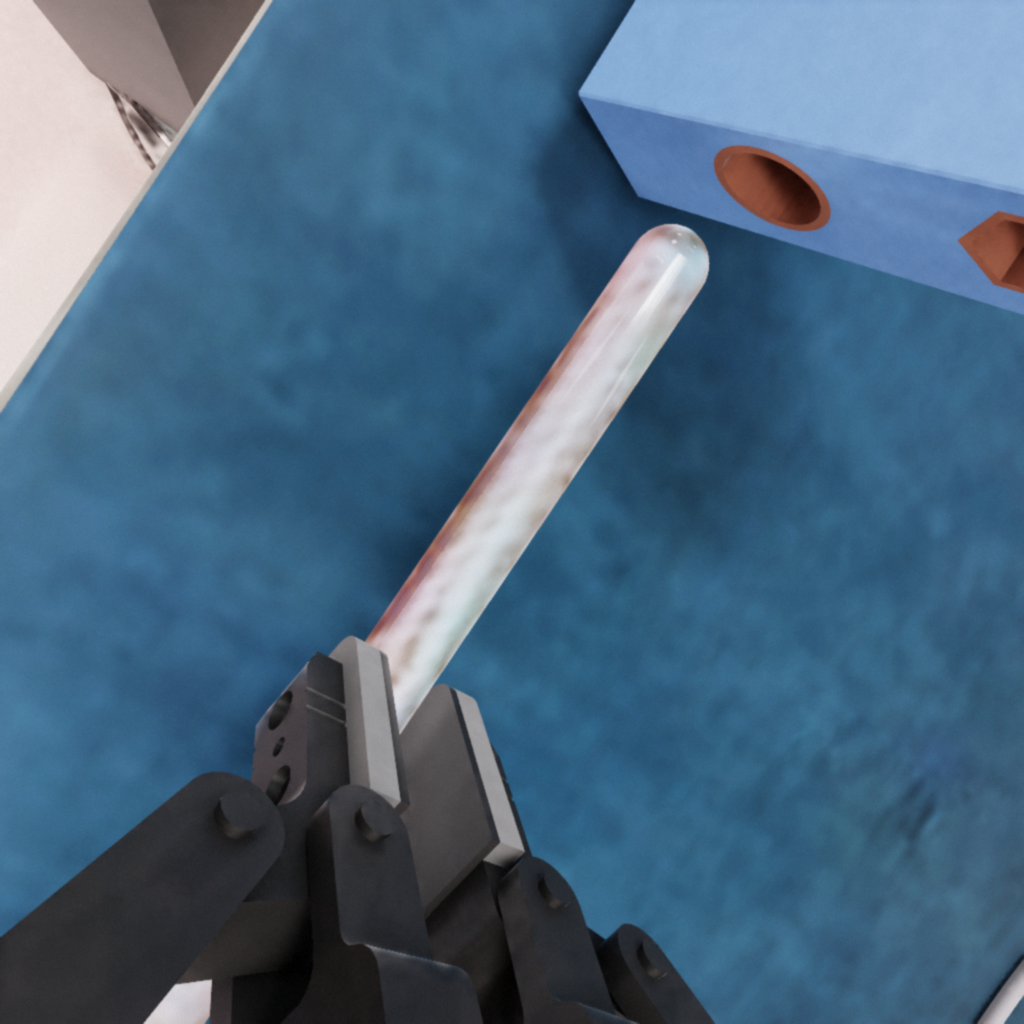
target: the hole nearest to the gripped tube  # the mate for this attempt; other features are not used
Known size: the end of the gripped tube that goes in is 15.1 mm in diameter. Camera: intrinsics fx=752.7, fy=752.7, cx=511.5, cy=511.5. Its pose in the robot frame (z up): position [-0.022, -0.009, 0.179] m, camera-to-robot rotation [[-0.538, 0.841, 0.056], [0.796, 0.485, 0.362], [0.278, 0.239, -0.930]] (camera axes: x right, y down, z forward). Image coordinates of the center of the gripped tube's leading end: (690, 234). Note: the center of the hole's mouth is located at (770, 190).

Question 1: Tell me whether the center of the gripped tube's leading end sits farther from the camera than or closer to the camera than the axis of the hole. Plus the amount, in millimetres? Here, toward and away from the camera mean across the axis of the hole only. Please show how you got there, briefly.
Leading end at (690, 234), hole at (770, 190)
Gap along the axis ≈ 15.3 mm
Pushed straight in, it lands at (734, 164)
Its miss has a component of 3.3 px closer to the camera
Scale that way ≈ 2.58 px/mm
Offset = 3.3 / 2.58 = 1.3 mm
Answer: closer, 1.3 mm
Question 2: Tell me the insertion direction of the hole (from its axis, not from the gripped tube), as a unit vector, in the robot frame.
[-1.00, 0.00, 0.00]
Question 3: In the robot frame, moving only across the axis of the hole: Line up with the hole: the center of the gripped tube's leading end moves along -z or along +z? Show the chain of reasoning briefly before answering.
Move right ≈ 8.4 mm, along [0.00, 0.92, 0.39]
Move farther from the camera ≈ 1.3 mm, along [0.00, 0.39, -0.92]
z: 8.4 × 0.39 + 1.3 × -0.92 = 2.1 mm
Answer: +z
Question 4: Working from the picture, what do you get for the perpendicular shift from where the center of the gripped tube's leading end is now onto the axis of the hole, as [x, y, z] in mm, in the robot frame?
[0.0, 8.3, 2.1]
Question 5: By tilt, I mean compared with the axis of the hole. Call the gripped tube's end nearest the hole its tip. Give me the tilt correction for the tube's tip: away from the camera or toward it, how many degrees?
Toward the camera, 5°
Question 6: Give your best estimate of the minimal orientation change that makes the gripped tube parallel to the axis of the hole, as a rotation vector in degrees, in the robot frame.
[0, 4, 3]
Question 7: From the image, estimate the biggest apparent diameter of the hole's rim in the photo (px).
109 px
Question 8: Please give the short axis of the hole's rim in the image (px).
53 px
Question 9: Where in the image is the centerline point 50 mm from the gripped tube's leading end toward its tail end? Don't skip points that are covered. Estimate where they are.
(543, 450)
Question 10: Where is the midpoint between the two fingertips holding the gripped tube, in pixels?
(383, 728)
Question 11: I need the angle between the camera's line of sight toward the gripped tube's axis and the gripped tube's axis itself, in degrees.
65°
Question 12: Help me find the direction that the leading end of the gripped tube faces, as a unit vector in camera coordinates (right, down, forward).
[0.56, -0.83, 0.02]
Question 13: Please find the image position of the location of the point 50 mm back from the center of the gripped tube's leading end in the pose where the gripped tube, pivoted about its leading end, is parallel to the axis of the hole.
(548, 455)
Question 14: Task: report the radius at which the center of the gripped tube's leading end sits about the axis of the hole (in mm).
8.5 mm
